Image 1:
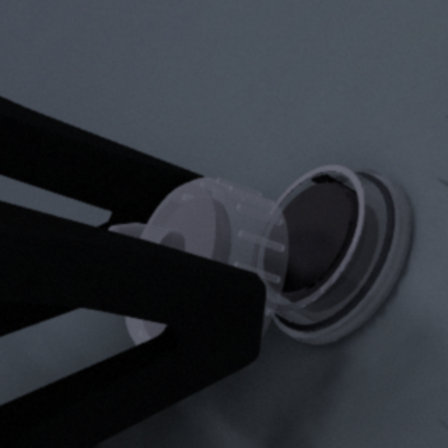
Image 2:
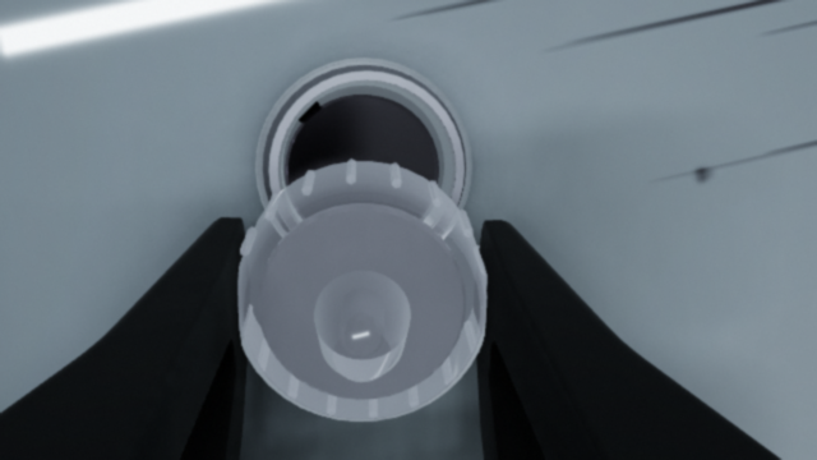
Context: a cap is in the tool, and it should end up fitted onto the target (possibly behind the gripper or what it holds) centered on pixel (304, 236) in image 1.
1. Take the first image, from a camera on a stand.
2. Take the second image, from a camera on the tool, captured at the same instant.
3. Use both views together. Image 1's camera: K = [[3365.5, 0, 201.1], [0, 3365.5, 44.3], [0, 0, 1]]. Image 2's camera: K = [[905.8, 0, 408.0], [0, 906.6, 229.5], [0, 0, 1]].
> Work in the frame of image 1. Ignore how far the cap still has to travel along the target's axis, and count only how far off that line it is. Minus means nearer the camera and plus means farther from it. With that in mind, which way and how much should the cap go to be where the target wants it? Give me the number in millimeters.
-4 mm

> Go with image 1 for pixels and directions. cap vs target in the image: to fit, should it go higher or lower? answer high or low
high

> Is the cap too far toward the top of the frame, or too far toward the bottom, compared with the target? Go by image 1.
Too far toward the bottom

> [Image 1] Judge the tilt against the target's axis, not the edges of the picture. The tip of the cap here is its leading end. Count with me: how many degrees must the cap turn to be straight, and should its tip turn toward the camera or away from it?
6.4 degrees, away from the camera.

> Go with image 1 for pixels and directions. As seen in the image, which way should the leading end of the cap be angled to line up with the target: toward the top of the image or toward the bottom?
bottom
